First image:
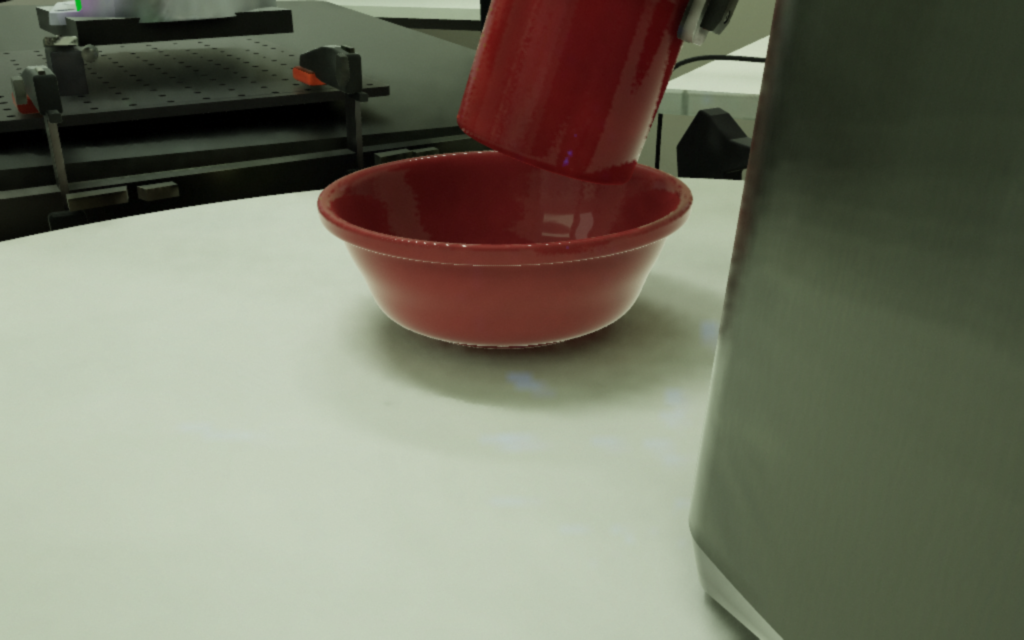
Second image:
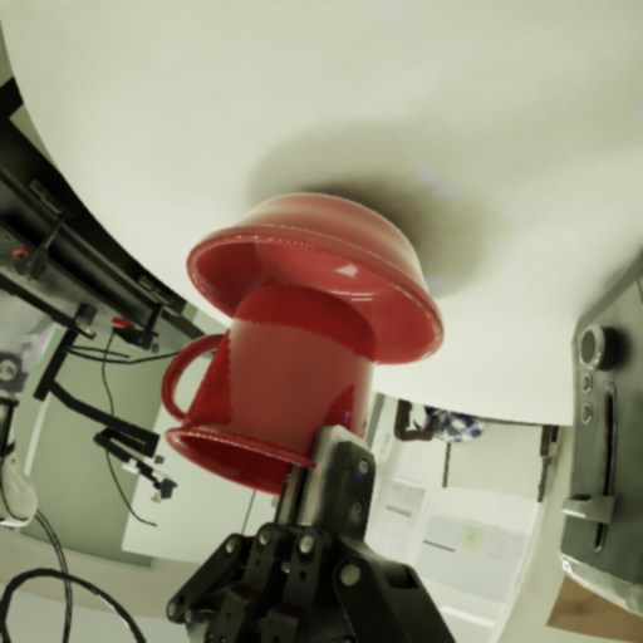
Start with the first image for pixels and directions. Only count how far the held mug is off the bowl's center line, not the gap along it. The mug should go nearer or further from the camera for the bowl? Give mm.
Nearer, 1 mm.
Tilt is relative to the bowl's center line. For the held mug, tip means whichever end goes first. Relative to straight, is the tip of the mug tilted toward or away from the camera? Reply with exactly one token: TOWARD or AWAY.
TOWARD
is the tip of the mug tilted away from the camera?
no
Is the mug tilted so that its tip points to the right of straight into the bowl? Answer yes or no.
no
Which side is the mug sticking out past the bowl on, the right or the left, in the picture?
right
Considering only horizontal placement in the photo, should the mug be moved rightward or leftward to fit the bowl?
It should be moved leftward.
